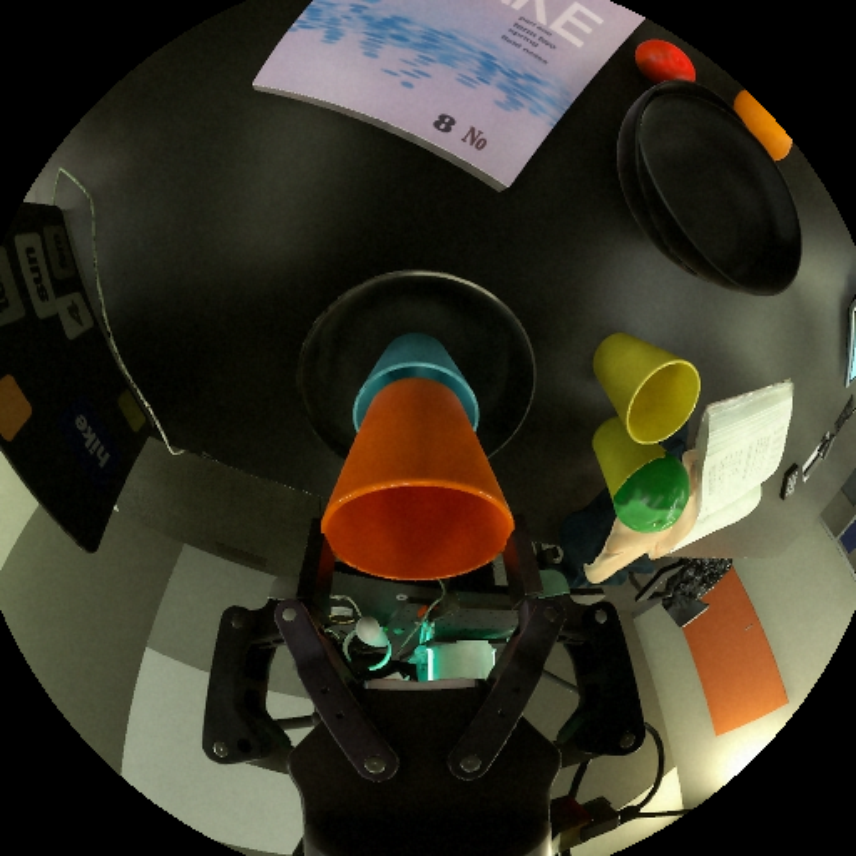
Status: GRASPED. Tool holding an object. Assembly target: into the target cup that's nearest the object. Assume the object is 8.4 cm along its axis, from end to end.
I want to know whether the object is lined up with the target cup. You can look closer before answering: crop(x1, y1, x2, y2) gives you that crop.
crop(260, 220, 560, 520)
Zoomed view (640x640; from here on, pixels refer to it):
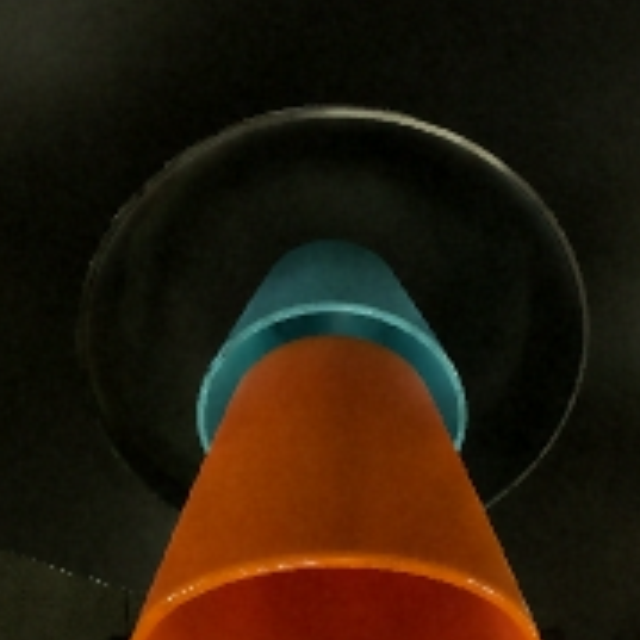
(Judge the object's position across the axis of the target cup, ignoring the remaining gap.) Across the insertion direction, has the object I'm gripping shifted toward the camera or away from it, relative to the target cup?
It has shifted toward the camera.
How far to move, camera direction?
7.6 mm away from the camera.
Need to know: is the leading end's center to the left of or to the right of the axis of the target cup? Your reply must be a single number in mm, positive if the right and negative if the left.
-0.1
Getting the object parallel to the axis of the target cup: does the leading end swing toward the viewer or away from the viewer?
away
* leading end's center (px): (331, 418)
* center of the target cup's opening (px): (332, 427)
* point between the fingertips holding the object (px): (335, 626)
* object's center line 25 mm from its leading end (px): (332, 480)
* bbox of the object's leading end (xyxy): [232, 331, 431, 490]
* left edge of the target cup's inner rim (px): (205, 429)
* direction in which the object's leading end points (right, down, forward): [-0.04, -0.64, 0.77]
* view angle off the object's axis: 37.6°
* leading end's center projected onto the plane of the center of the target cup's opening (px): (331, 405)
